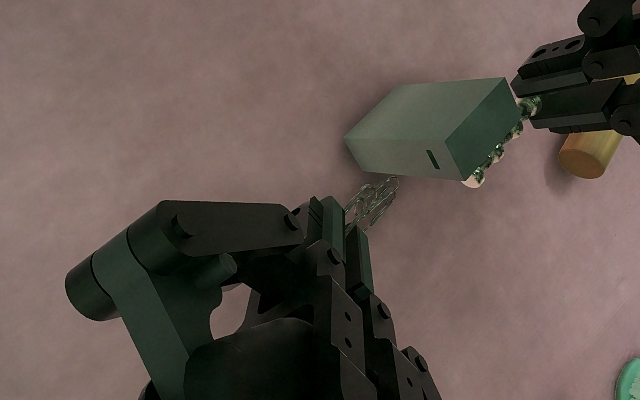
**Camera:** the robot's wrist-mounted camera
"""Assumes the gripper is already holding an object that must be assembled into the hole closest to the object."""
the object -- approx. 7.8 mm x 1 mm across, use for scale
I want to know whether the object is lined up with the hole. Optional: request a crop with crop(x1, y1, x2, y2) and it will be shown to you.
crop(270, 60, 450, 240)
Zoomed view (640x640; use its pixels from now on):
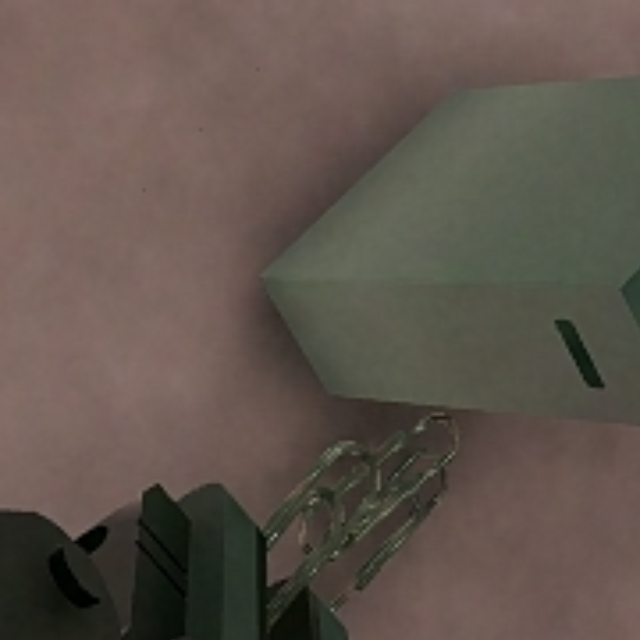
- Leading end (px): [370, 453]
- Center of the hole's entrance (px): [579, 354]
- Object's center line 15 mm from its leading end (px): [281, 562]
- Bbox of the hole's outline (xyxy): [555, 318, 603, 389]
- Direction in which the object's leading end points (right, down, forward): [0.60, -0.71, 0.37]
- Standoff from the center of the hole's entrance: 26.9 mm
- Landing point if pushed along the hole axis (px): [531, 286]

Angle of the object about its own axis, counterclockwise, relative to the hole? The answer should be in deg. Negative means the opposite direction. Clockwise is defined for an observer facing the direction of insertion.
4

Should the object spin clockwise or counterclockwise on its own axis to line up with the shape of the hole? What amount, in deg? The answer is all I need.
Clockwise, 4°

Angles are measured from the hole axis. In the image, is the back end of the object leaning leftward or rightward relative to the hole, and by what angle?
Rightward, 4°

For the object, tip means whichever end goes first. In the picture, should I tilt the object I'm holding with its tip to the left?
No

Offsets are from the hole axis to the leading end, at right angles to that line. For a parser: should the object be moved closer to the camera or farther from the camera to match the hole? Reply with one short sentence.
It should be moved farther from the camera.
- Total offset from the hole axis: 9.1 mm
